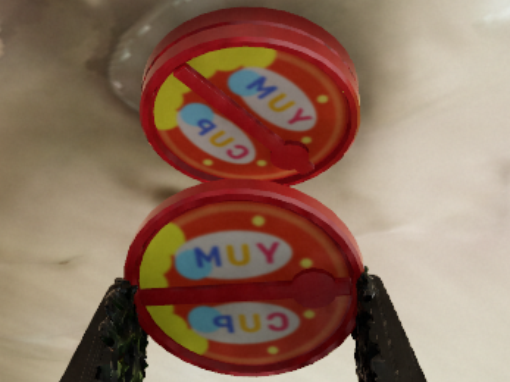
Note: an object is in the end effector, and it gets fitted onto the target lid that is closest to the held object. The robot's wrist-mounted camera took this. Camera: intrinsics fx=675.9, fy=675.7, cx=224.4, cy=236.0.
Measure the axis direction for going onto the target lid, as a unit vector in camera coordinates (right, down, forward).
[0.05, -0.84, 0.55]
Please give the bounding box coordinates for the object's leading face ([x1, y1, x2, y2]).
[127, 178, 365, 364]
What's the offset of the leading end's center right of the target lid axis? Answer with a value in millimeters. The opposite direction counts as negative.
0.5
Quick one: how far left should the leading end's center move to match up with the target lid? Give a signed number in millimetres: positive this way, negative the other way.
0.5
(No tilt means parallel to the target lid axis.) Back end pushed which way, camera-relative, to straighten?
Away from the camera.
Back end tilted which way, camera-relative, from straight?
Toward the camera.
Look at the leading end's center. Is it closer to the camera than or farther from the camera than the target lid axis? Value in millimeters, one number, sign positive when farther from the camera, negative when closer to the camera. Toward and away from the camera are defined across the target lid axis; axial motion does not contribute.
9.6
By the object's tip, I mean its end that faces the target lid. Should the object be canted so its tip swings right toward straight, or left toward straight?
Left
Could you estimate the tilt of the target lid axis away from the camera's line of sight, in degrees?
47
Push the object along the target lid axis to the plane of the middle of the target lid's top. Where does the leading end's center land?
(249, 153)
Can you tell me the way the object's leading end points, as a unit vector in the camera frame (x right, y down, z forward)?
[0.09, -0.58, 0.81]
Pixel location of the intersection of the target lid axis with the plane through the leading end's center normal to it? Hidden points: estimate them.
(243, 257)
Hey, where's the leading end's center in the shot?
(244, 281)
